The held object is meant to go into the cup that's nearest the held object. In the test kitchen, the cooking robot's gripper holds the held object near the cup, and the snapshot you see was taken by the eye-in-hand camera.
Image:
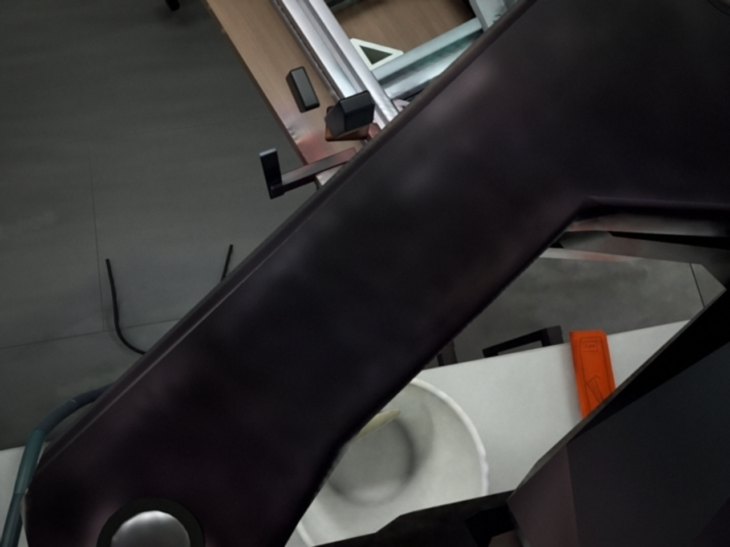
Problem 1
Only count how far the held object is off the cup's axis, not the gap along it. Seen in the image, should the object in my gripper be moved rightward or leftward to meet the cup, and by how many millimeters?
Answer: Leftward, 3.5 mm

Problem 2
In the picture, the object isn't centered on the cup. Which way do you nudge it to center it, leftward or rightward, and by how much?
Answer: Leftward, 3.5 mm

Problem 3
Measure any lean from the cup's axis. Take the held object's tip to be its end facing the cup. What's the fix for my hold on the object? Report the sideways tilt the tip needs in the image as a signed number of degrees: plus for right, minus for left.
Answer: -22°

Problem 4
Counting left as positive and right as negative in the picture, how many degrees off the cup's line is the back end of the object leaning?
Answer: 22°

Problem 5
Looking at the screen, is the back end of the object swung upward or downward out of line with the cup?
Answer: downward

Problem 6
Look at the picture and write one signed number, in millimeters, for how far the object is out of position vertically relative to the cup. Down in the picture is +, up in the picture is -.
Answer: -27.9 mm

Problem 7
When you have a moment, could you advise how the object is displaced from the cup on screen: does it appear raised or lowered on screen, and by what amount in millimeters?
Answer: Raised, 27.9 mm
